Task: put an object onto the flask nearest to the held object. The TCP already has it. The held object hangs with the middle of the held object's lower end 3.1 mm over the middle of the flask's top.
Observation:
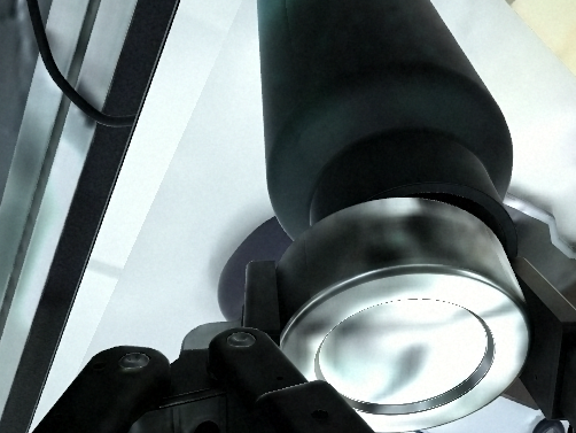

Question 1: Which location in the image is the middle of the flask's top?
(417, 265)
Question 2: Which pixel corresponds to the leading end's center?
(387, 288)
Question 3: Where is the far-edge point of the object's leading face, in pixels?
(409, 359)
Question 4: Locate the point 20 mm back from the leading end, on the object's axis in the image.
(402, 354)
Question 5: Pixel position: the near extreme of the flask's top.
(396, 186)
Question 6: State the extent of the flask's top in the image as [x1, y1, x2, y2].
[317, 182, 519, 334]
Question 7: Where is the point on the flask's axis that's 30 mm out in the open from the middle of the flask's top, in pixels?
(448, 362)
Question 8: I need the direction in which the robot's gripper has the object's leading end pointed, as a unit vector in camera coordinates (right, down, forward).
[-0.03, -0.61, 0.79]
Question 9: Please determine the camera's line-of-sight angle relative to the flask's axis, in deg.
44°
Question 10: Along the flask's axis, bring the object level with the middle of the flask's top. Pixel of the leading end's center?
(385, 279)
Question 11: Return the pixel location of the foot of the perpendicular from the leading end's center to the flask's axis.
(420, 273)
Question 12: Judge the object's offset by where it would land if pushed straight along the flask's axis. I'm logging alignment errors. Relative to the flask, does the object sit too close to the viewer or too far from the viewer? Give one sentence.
It sits too far from the viewer.
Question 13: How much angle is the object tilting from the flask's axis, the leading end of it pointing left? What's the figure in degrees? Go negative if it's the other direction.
-1
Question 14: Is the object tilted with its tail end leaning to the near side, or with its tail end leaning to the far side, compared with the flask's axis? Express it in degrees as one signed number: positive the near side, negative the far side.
-2
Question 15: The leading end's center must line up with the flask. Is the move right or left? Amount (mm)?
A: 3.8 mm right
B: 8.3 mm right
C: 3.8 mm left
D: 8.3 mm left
B
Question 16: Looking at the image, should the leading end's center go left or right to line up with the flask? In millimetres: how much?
right, 8.3 mm
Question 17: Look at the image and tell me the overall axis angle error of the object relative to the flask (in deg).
2°
